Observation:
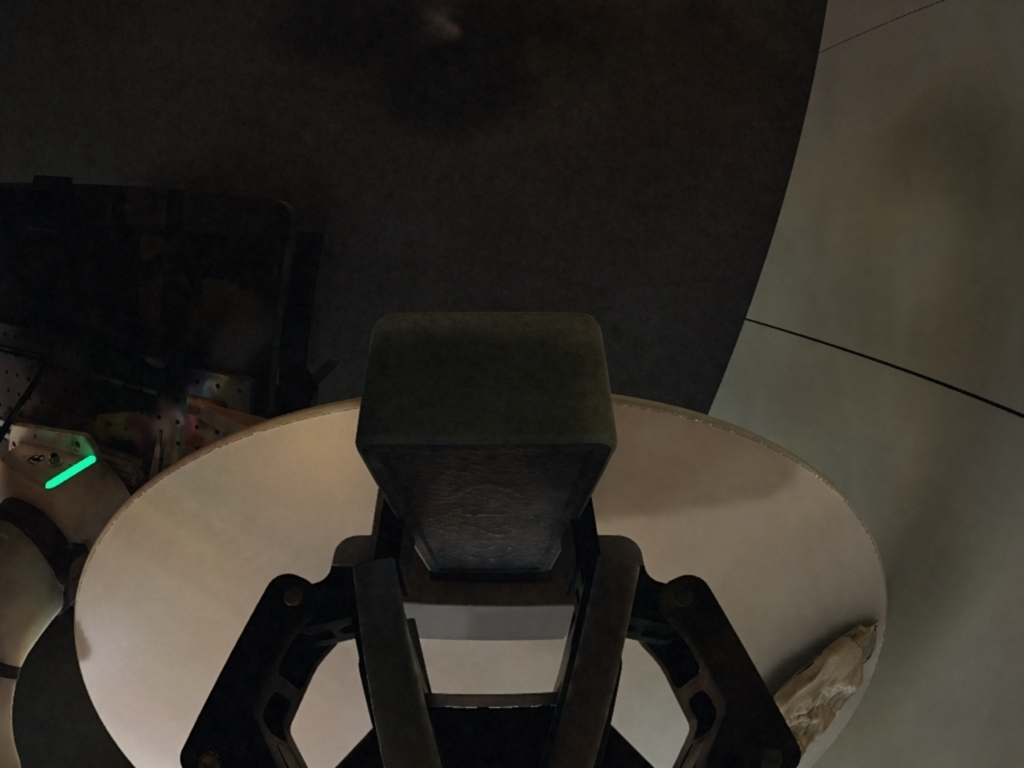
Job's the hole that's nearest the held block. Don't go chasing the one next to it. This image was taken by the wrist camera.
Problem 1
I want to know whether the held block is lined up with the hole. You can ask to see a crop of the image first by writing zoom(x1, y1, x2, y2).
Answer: zoom(180, 50, 770, 640)
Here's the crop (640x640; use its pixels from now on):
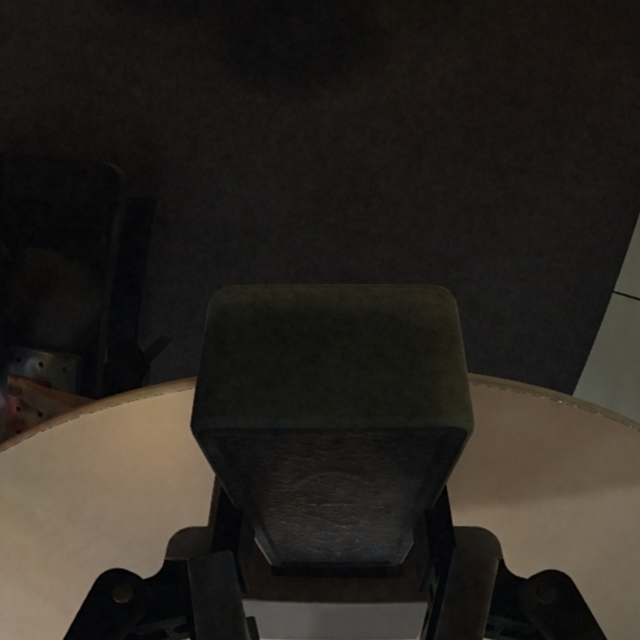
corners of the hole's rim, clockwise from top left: (271, 503), (395, 507), (403, 577), (267, 575)
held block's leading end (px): (335, 529)
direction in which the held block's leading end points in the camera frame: [-0.04, 0.53, 0.84]
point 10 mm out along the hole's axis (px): (336, 527)
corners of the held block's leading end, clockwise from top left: (277, 492), (393, 491), (397, 566), (275, 567)
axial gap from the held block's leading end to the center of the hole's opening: 8 mm
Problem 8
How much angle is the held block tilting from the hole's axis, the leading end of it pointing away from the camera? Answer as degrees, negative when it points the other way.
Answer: 18
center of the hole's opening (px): (334, 540)
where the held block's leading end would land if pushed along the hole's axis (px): (334, 540)
